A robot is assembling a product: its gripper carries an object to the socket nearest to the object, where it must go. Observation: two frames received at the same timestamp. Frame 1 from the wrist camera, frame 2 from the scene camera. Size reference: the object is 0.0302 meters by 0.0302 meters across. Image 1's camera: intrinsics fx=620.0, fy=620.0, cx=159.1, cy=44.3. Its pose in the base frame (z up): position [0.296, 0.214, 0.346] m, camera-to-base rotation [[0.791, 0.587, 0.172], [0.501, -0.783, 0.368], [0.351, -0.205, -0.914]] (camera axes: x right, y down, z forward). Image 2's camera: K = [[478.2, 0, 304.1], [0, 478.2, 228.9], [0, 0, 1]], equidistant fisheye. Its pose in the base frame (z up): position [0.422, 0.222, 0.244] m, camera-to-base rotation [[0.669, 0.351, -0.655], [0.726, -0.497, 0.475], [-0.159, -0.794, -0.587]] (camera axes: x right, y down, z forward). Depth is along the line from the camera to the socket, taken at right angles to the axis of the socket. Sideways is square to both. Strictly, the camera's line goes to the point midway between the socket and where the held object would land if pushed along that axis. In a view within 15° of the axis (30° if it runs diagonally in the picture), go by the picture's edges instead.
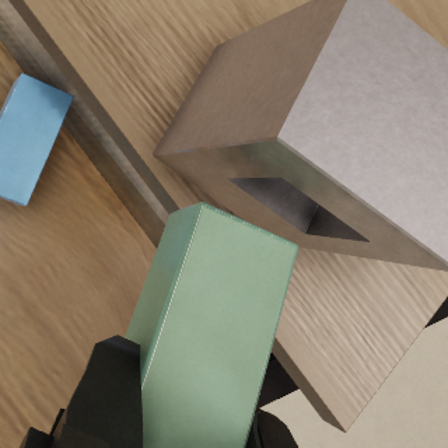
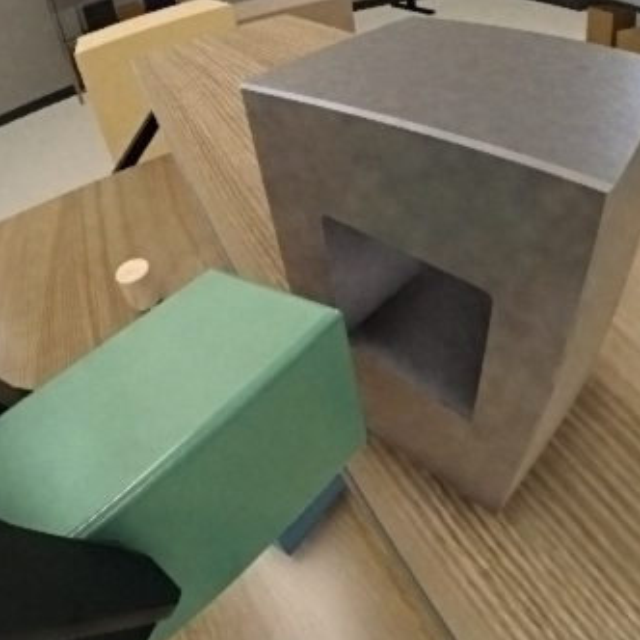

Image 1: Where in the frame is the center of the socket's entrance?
[294, 208]
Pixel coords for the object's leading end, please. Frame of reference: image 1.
[231, 226]
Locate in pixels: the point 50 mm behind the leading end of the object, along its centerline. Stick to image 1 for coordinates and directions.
[171, 415]
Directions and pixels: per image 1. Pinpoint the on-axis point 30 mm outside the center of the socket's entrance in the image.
[248, 303]
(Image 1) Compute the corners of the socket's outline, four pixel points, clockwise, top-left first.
[226, 178], [281, 177], [371, 242], [305, 234]
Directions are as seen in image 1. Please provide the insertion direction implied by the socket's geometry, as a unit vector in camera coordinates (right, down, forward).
[0.50, -0.78, 0.37]
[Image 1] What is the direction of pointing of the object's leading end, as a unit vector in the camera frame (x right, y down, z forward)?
[0.35, -0.83, 0.43]
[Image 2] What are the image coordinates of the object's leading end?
[290, 351]
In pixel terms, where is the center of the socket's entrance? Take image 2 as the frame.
[400, 323]
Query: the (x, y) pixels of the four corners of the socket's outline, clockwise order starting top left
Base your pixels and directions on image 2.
[319, 211], [494, 294], [471, 423], [341, 339]
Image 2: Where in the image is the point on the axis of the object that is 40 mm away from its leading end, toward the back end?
[111, 504]
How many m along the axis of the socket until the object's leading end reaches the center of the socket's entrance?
0.014 m
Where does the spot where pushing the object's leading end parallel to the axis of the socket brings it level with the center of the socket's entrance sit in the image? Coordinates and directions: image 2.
[346, 306]
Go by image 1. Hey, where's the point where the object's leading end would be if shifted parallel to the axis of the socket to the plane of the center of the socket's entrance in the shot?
[253, 183]
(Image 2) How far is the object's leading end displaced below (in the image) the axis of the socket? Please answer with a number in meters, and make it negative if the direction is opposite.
-0.009
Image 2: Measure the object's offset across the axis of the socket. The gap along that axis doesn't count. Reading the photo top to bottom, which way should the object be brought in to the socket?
Toward the bottom
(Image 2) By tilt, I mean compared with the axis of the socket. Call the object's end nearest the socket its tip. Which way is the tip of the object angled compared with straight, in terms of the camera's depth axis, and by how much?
Away from the camera, 9°
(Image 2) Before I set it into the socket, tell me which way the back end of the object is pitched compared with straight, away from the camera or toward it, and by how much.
Toward the camera by 9°
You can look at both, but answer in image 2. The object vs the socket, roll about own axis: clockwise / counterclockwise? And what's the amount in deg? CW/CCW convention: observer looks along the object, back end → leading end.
counterclockwise, 8°
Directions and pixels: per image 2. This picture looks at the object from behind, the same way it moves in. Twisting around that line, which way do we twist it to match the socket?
Clockwise.
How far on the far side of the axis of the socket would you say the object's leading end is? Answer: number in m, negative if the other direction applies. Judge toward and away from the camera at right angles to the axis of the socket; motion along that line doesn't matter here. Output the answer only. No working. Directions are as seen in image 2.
0.011
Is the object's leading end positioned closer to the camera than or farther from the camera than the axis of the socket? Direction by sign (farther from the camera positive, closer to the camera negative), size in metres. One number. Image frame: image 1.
-0.002
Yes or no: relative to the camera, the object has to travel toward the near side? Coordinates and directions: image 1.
No
